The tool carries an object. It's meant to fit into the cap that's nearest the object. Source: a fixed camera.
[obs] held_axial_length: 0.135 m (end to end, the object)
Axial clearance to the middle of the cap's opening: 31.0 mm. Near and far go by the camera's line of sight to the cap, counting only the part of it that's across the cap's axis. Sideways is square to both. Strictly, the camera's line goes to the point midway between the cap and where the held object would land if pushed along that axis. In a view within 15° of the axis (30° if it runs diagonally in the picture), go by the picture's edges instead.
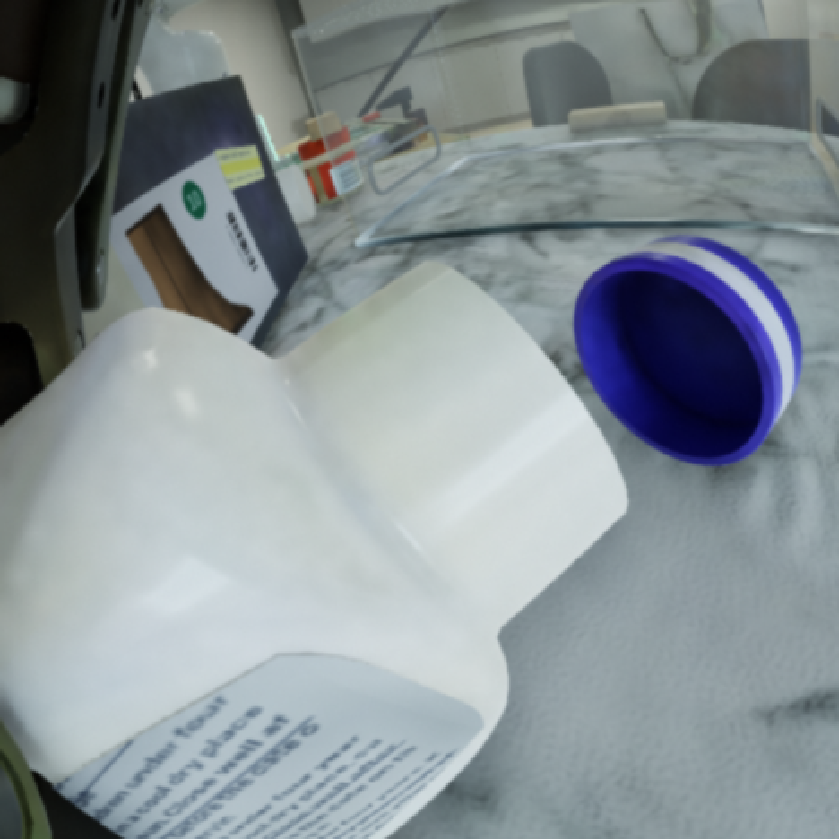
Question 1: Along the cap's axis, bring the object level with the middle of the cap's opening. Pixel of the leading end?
(664, 282)

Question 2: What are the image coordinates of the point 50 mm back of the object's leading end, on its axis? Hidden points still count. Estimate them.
(195, 666)

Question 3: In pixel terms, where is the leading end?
(514, 394)

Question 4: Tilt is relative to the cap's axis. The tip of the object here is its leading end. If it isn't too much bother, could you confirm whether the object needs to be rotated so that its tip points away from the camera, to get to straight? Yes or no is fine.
Yes

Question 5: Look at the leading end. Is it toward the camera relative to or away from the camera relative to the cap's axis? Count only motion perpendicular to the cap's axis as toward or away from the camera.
Toward

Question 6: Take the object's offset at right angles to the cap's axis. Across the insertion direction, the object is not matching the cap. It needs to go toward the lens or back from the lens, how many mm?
Back from the lens, 12.3 mm.

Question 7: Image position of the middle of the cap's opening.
(665, 370)

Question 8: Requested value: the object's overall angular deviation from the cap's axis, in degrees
15°
